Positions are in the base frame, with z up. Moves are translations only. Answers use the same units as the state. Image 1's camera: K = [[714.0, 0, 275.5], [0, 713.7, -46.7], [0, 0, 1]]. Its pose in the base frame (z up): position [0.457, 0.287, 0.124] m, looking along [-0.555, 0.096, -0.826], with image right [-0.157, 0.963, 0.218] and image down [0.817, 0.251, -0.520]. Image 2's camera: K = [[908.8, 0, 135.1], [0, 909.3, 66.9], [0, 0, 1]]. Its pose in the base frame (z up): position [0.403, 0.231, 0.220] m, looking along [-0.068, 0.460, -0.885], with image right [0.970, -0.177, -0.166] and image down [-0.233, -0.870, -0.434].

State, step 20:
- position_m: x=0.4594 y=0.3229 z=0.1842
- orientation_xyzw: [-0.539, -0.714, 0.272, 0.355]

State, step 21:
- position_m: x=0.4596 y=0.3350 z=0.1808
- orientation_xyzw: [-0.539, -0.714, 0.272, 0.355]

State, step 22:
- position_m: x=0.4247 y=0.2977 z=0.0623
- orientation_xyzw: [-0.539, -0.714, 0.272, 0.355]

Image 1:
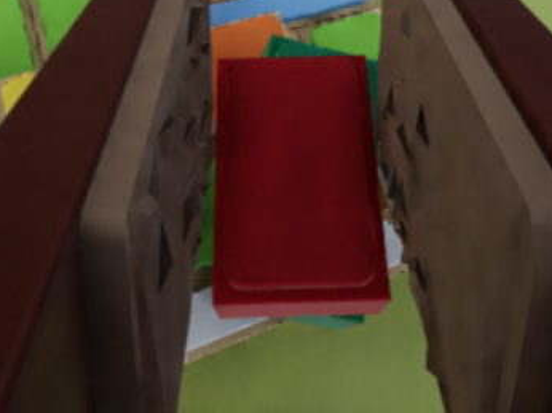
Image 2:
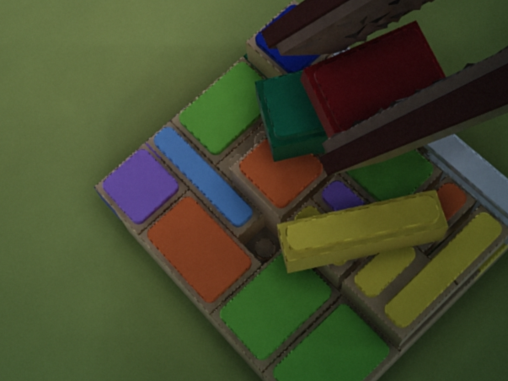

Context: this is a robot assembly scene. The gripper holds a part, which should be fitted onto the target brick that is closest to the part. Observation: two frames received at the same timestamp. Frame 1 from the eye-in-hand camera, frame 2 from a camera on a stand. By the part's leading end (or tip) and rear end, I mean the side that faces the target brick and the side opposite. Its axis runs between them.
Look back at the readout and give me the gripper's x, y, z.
x=0.4247 y=0.2977 z=0.0623
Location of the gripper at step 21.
x=0.4596 y=0.3350 z=0.1808
